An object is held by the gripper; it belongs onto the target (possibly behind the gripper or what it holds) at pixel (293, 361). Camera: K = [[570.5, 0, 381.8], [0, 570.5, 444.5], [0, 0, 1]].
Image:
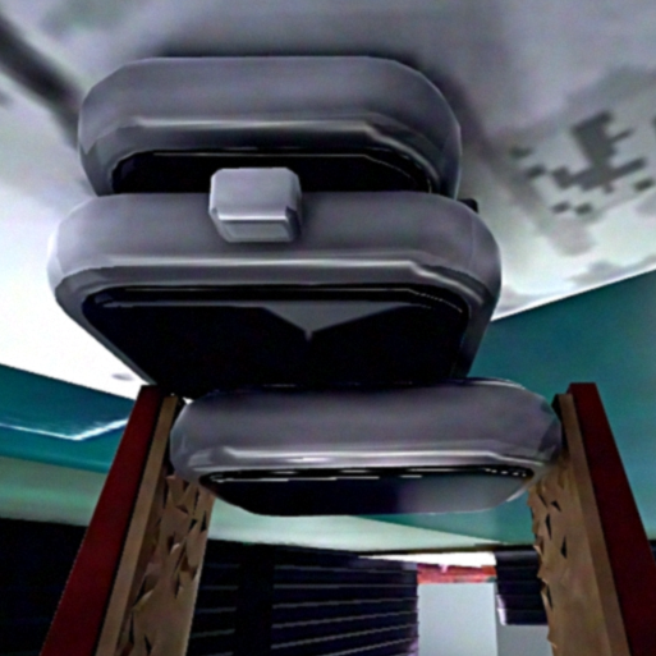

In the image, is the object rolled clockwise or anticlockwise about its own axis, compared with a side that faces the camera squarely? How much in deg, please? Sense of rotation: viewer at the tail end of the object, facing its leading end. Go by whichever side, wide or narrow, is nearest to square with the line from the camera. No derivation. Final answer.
2° anticlockwise

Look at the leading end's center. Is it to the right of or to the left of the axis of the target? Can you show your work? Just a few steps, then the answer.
Leading end at (368, 410), target at (293, 361)
Gap along the axis ≈ 2.3 mm
Pushed straight on, it lands at (368, 395)
Its miss has a component of 75.2 px to the right
Scale that way ≈ 6.96 px/mm
Offset = 75.2 / 6.96 = 10.8 mm
Answer: Right

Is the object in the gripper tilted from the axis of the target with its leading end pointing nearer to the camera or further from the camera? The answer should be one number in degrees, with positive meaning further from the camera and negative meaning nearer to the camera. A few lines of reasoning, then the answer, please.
If it were straight, the object would be seen about 73° from end-on
It's seen about 72° from end-on
Its tail end leans 73 - 72 = 1° nearer to the camera, so its leading end points further from the camera
Answer: 1

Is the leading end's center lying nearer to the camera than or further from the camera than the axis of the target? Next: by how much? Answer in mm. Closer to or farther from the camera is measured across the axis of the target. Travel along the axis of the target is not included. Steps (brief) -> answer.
Leading end at (368, 410), target at (293, 361)
Gap along the axis ≈ 2.3 mm
Pushed straight on, it lands at (368, 395)
Its miss has a component of 32.2 px further from the camera
Scale that way ≈ 2.43 px/mm
Offset = 32.2 / 2.43 = 13.3 mm
Answer: 13.3 mm further
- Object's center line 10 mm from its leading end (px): (369, 473)
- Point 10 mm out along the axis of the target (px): (291, 435)
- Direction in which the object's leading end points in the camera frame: [-0.02, -0.97, 0.25]
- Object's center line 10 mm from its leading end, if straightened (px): (369, 473)
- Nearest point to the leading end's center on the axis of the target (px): (292, 378)
